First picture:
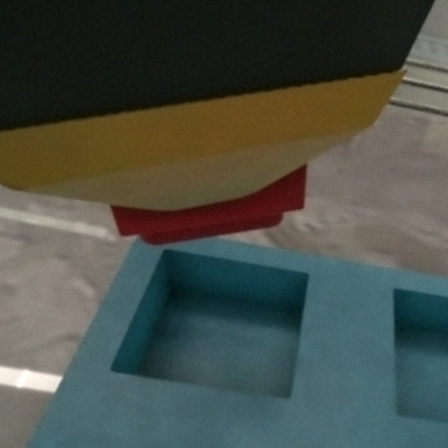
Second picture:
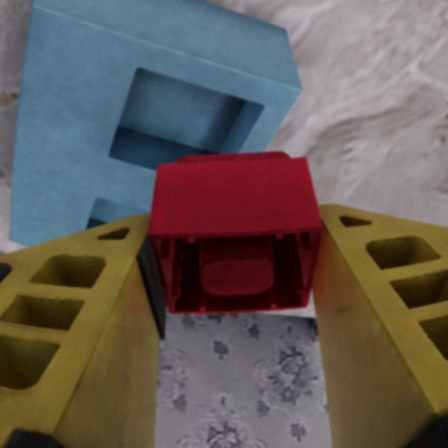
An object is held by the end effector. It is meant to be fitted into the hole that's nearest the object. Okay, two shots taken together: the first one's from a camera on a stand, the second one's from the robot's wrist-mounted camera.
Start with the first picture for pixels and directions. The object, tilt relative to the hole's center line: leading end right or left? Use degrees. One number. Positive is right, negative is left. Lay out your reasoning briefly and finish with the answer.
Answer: Leading end at [204, 193]
10 mm back along its center line: [198, 148]
If it were straight, that would be at [202, 148]
The difference has a component of 4.0 px left
At about 5.67 px/mm, that's 4.0 / 5.67 = 0.7 mm
Its tail end leans asin(0.7 / 10) = 4° that way, so its leading end points right
So: 4

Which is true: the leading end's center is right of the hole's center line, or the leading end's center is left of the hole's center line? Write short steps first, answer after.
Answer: Leading end at [204, 193], hole at [221, 316]
Gap along the axis ≈ 22.3 mm
Pushed straight in, it lands at [207, 271]
Its miss has a component of 12.0 px left
Scale that way ≈ 4.53 px/mm
Offset = 12.0 / 4.53 = 2.6 mm
So: left

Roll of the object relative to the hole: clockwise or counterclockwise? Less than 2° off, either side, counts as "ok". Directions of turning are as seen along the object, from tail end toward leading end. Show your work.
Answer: Across its leading end, its midline runs from [134, 202] to [269, 184]
Matched to the hole, that would run from [137, 184] to [270, 201]
So it's rolled about 24° counterclockwise
So: counterclockwise

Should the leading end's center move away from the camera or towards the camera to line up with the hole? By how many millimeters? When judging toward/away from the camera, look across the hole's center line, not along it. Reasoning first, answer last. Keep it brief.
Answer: The first picture: leading end at [204, 193], hole at [221, 316]
The second picture: leading end at [233, 193], hole at [181, 133]
Let g be the gap along the axis, d the offset away from the first picture's camera, and s the offset to the right in the first picture
s ≈ -2.6 mm
In the first picture it looks 24.5 mm out along the axis: 0.63 g + 0.78 d + 0.02 s = 24.5
In the second picture it looks 13.6 mm across the axis (right is positive): 1.0 d - 0.01 s = 13.6
Solving: g = 22.2 mm, d = 13.6 mm
So: towards, 13.6 mm

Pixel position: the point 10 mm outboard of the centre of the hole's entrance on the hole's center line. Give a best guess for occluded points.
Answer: [220, 285]

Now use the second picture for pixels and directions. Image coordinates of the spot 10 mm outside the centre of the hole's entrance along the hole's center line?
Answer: [179, 159]

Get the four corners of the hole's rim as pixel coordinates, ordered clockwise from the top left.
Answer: [137, 66], [265, 105], [217, 186], [107, 156]

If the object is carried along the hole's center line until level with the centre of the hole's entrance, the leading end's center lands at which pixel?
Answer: [231, 131]

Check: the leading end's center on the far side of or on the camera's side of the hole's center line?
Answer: camera's side

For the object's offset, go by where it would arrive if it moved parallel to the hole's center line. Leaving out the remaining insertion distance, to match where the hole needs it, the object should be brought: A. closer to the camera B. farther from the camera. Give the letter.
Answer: B
